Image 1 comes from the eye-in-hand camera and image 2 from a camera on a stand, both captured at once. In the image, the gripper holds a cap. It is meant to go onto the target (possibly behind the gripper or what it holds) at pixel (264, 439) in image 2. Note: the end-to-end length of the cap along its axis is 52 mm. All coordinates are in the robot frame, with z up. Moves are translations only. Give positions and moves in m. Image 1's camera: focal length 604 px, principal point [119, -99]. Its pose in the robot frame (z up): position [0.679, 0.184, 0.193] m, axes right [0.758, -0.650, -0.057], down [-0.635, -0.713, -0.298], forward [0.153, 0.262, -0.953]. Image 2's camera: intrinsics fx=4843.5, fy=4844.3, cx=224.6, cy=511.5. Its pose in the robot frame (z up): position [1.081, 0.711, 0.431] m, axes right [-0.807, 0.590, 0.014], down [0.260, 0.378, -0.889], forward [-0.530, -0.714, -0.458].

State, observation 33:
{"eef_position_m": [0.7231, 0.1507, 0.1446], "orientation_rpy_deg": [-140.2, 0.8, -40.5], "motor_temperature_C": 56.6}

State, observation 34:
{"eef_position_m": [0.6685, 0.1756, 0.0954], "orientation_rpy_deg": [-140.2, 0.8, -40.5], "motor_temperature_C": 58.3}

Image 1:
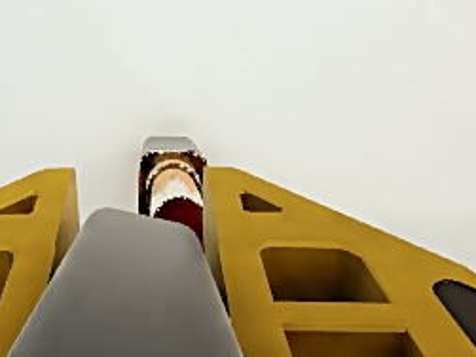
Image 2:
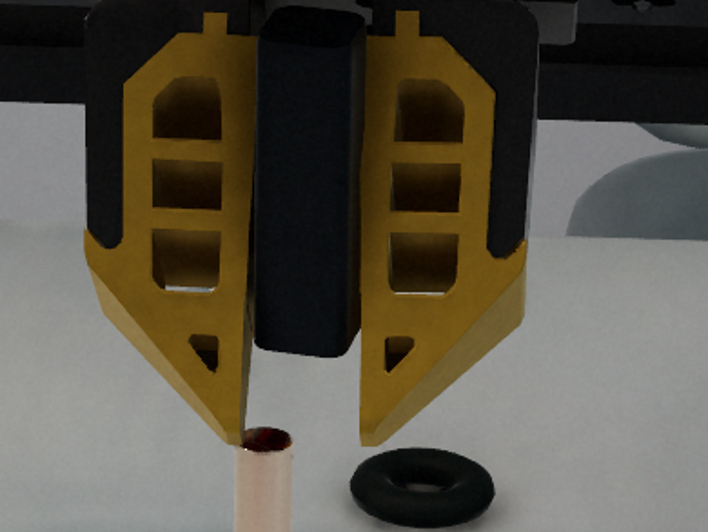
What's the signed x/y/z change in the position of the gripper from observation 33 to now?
[-0.0546, 0.0249, -0.0492]

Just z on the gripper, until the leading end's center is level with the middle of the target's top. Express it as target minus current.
[0.0000, 0.0000, -0.0176]

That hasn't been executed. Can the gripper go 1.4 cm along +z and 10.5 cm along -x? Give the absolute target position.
[0.5635, 0.1756, 0.1094]
